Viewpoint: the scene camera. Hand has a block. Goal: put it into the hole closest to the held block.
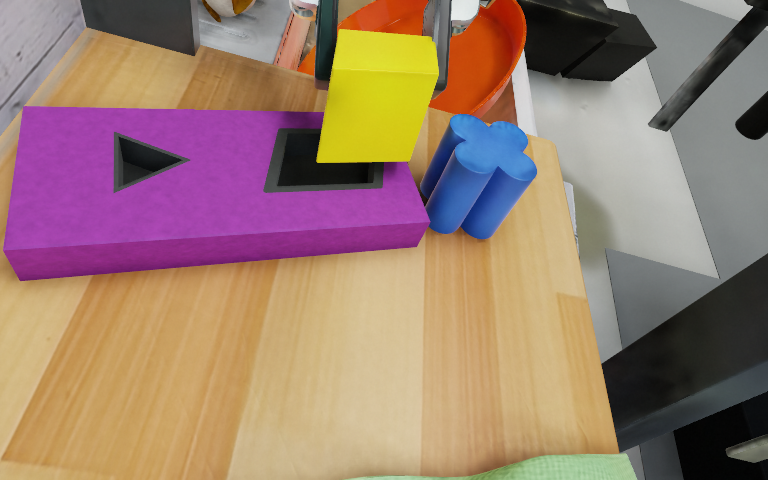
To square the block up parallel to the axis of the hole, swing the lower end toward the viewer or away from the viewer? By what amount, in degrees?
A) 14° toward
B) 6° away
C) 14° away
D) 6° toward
B
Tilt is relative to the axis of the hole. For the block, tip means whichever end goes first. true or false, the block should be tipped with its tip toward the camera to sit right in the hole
false
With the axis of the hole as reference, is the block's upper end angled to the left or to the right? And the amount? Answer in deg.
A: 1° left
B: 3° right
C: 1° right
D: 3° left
D
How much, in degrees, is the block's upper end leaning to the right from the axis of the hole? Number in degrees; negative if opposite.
-3
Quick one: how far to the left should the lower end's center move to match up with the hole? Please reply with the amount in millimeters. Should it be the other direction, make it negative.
12.2
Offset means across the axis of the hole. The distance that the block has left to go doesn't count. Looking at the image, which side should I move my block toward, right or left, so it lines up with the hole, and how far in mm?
Left, 12.2 mm
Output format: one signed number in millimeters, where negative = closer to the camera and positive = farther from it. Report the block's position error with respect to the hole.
7.0
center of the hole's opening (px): [330, 158]
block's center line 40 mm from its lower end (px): [388, 51]
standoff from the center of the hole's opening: 8.4 mm
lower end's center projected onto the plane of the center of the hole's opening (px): [361, 155]
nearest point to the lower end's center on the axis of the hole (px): [333, 143]
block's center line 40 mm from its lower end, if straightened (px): [392, 58]
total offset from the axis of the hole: 14.1 mm
